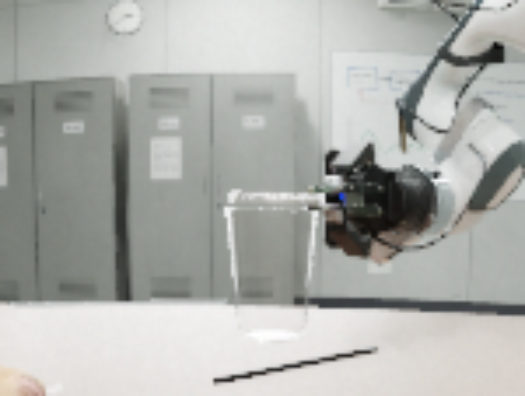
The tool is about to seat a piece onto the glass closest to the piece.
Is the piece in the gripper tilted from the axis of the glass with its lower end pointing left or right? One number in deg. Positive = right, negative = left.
-1
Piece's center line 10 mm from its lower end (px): x=277, y=193
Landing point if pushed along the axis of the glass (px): x=277, y=207
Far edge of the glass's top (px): x=272, y=207
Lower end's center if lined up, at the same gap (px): x=272, y=203
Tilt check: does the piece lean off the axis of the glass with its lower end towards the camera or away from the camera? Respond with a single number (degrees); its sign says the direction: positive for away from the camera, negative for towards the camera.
1
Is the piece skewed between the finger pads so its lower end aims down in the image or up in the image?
Down
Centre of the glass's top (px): x=271, y=207
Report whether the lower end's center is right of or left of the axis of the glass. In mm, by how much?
Unclear from this view: probably between 5.0 mm left and 11.0 mm right. I'd look again from closer, or from another side.
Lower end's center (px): x=277, y=203
